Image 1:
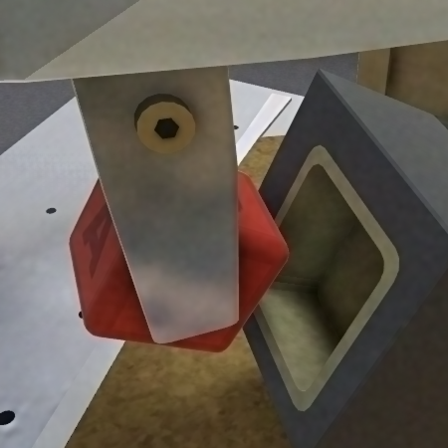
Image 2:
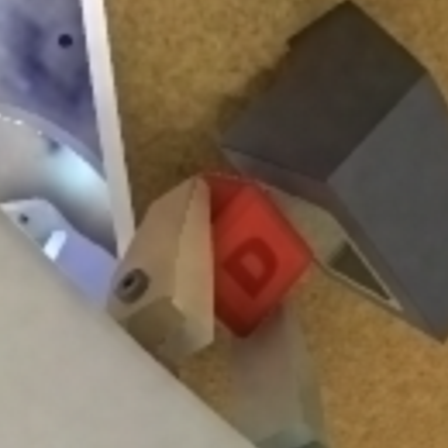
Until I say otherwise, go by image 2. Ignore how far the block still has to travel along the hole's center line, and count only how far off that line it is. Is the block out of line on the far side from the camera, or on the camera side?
On the far side from the camera, 1.0 mm.

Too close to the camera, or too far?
Too far.

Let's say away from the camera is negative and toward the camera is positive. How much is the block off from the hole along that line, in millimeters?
-1.0 mm

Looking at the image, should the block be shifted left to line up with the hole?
No

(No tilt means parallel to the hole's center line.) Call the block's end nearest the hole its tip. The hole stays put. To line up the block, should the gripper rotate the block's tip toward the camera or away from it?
Rotate the tip 5° toward the camera.

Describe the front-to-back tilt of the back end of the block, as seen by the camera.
Leaning toward the camera

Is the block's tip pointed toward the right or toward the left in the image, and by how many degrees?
Toward the left, 3°
